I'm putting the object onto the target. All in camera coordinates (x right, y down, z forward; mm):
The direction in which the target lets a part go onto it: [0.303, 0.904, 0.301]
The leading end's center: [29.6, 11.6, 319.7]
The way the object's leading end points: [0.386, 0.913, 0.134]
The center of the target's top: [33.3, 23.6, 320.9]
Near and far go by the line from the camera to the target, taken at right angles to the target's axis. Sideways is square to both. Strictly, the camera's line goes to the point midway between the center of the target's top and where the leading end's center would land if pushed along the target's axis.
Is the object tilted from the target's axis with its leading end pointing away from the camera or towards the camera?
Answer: Towards
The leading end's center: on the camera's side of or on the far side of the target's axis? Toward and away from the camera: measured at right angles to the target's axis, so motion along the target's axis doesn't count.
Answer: Far side
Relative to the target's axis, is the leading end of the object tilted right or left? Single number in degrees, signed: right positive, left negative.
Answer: 5
